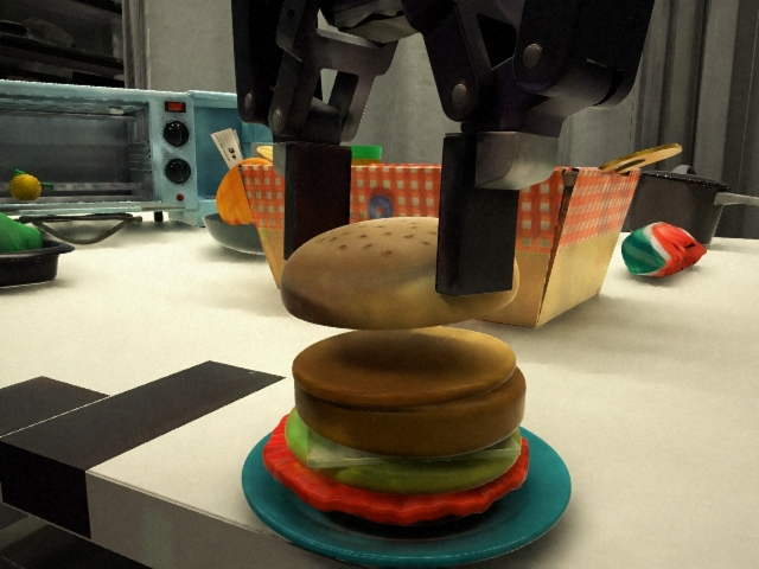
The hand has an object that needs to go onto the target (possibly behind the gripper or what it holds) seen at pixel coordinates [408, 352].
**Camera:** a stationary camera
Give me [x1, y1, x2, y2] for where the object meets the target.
[240, 100, 650, 510]
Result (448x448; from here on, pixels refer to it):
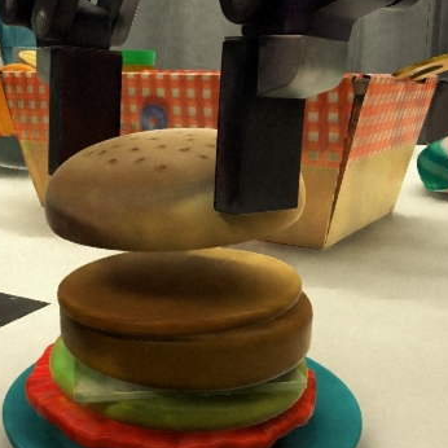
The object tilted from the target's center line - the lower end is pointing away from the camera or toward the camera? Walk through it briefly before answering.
If it were straight, the object would be seen about 78° from end-on
It's seen about 74° from end-on
Its rear end leans 78 - 74 = 4° toward the camera, so its lower end points away from the camera
Answer: Away
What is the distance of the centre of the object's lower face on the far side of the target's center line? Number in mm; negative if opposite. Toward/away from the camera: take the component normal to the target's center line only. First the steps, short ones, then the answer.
Lower end at (174, 213), target at (184, 276)
Gap along the axis ≈ 16.5 mm
Pushed straight on, it lands at (174, 272)
Its miss has a component of 3.9 px away from the camera
Scale that way ≈ 1.08 px/mm
Offset = 3.9 / 1.08 = 3.6 mm
Answer: 3.6
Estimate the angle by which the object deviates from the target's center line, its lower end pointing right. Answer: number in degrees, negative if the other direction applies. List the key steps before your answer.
Lower end at (174, 213)
20 mm back along its center line: (170, 140)
If it were straight, that would be at (176, 139)
The difference has a component of 5.2 px left
At about 3.81 px/mm, that's 5.2 / 3.81 = 1.4 mm
Its rear end leans asin(1.4 / 20) = 4° that way, so its lower end points right
Answer: 4
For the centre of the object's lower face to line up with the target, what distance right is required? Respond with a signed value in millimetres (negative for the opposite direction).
2.9
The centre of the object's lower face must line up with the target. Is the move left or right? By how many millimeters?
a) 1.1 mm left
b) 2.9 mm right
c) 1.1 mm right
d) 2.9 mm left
b
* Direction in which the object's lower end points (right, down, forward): [0.06, 0.97, 0.25]
